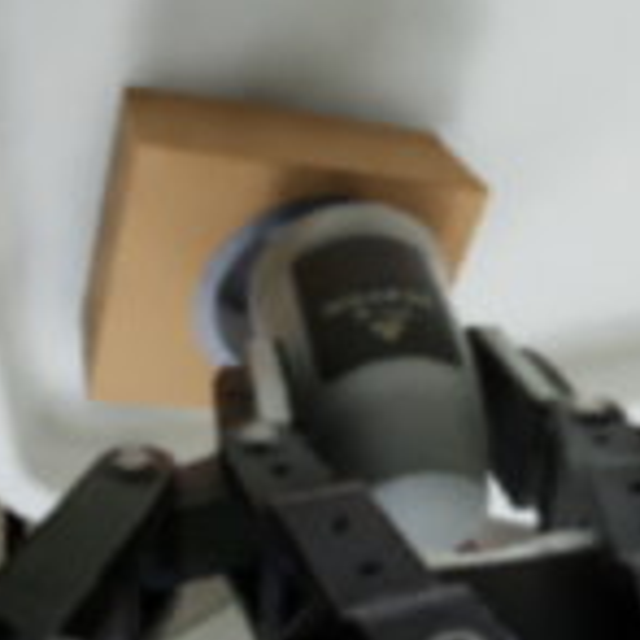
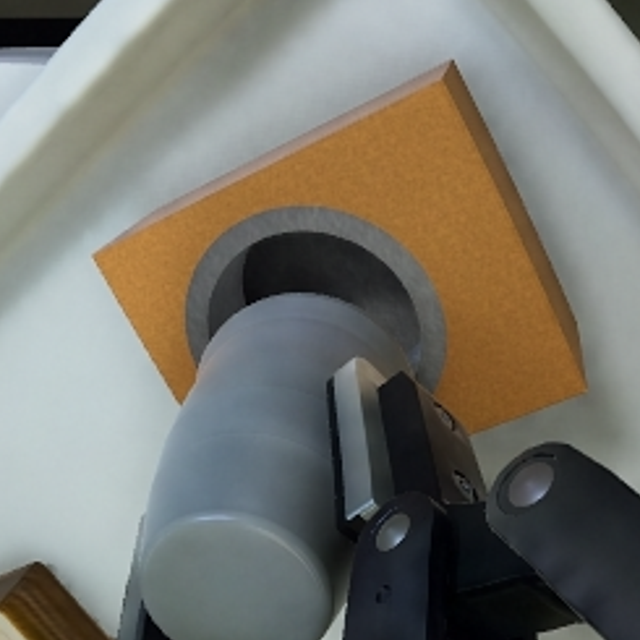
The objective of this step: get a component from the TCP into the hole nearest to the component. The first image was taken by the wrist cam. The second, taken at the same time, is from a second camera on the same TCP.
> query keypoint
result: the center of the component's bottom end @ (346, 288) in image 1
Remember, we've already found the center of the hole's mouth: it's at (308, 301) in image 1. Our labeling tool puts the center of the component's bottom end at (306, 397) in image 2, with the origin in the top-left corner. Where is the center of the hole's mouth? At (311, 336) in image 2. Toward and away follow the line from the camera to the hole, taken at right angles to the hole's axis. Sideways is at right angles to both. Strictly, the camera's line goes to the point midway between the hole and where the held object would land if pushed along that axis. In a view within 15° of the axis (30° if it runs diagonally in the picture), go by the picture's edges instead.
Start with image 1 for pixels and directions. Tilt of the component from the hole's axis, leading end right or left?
right
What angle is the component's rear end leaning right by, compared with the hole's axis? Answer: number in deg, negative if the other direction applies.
-7.5
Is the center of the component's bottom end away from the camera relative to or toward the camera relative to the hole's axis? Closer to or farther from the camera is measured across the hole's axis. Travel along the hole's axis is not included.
toward
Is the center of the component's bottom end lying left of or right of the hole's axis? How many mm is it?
right, 9 mm
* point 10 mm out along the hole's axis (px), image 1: (320, 325)
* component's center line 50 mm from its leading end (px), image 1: (389, 442)
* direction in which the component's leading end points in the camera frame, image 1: [0.00, -0.48, 0.88]
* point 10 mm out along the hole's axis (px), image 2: (300, 356)
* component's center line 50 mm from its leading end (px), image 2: (260, 521)
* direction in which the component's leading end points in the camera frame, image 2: [0.20, -0.19, 0.96]
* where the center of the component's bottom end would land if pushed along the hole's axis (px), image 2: (314, 379)
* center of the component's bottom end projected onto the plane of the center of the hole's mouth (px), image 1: (336, 270)
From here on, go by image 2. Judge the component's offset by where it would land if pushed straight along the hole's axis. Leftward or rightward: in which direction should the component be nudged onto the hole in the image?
Leftward
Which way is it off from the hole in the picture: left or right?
Right
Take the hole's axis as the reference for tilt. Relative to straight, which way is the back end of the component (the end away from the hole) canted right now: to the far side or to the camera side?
Camera side
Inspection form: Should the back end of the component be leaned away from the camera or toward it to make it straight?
The back end should be leaned 7.5° away from the camera.
